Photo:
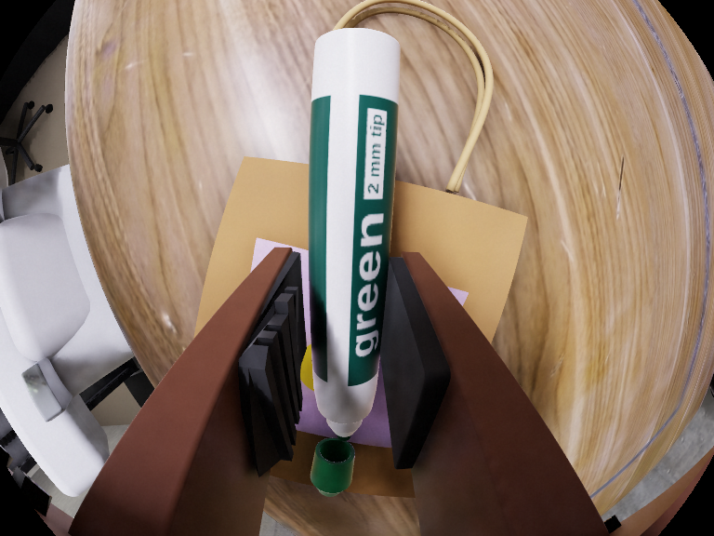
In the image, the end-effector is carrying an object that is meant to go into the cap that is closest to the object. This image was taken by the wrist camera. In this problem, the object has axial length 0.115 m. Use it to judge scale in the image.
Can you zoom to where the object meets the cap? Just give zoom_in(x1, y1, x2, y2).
zoom_in(270, 366, 440, 536)
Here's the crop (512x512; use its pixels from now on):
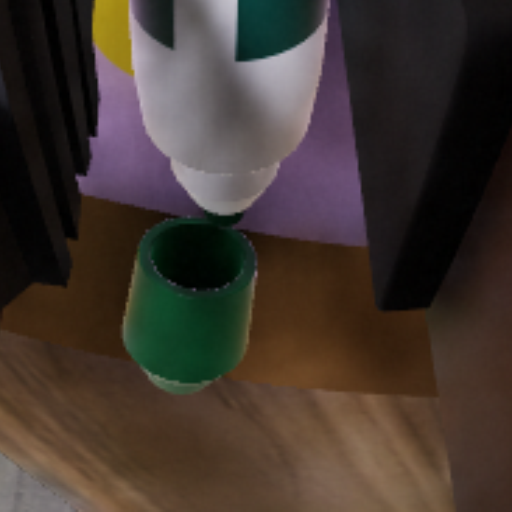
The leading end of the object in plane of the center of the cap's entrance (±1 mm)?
no
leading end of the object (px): [223, 223]
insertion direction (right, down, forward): [-0.14, 0.98, 0.16]
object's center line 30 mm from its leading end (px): [227, 51]
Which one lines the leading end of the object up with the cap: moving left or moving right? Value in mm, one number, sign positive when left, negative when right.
2.5
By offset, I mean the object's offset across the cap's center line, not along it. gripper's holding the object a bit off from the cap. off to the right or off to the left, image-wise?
to the right
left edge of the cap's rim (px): [151, 246]
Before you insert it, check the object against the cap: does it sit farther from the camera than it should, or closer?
Closer
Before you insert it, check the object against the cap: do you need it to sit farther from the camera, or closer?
Farther
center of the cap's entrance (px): [198, 254]
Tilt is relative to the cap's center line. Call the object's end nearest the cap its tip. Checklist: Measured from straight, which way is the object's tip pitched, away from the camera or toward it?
The tip is pitched 12° away from the camera.
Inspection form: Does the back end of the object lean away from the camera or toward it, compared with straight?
The back end leans 12° toward the camera.
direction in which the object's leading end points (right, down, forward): [-0.04, 0.94, 0.35]
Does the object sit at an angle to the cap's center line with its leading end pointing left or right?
right
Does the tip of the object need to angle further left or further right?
Further left
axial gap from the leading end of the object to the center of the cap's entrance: 12.2 mm
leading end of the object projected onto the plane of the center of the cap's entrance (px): [212, 286]
